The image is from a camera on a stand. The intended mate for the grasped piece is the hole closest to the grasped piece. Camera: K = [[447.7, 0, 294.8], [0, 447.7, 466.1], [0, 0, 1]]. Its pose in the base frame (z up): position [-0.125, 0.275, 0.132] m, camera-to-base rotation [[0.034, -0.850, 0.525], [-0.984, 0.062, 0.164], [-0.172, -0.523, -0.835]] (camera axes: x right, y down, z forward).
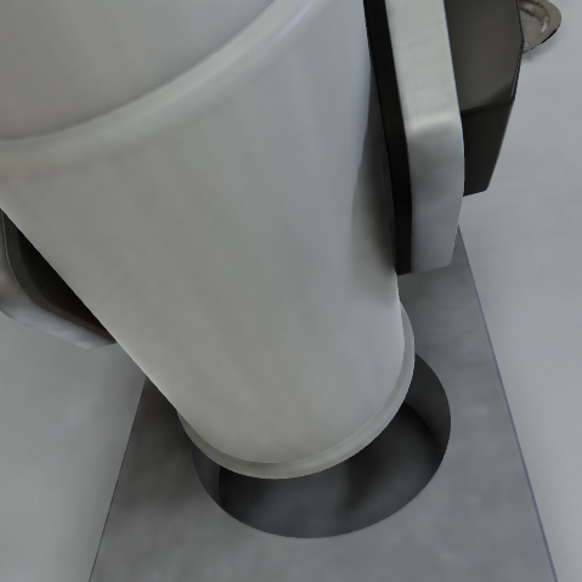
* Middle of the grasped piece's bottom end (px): (289, 366)
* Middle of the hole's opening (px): (315, 417)
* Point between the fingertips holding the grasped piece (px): (233, 304)
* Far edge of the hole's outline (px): (293, 332)
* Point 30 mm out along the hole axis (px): (283, 275)
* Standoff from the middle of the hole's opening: 5.2 mm
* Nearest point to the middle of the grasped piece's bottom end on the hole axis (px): (311, 399)
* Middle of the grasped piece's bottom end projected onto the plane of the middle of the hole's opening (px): (294, 385)
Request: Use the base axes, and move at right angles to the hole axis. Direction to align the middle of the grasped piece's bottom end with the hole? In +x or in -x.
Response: -x
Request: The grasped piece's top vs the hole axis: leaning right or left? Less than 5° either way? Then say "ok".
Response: Left
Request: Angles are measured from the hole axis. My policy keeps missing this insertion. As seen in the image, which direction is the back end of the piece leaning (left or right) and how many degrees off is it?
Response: Left, 7 degrees
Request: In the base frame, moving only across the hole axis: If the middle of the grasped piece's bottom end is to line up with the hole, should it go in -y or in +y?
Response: -y
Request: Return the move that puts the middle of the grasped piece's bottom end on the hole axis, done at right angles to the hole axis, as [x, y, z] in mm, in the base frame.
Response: [-8.4, -4.2, 0.0]
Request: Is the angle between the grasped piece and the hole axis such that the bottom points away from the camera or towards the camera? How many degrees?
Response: Away, 7°
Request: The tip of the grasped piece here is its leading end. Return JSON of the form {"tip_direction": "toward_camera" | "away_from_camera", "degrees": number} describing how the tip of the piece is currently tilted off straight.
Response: {"tip_direction": "away_from_camera", "degrees": 7}
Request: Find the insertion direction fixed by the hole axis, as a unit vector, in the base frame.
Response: [0.00, 0.00, -1.00]
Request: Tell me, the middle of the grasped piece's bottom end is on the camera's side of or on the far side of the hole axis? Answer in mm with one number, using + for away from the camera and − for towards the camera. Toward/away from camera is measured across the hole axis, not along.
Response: 9.1
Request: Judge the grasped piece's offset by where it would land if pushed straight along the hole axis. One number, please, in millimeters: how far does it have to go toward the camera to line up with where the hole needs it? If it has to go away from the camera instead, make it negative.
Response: +9.1 mm
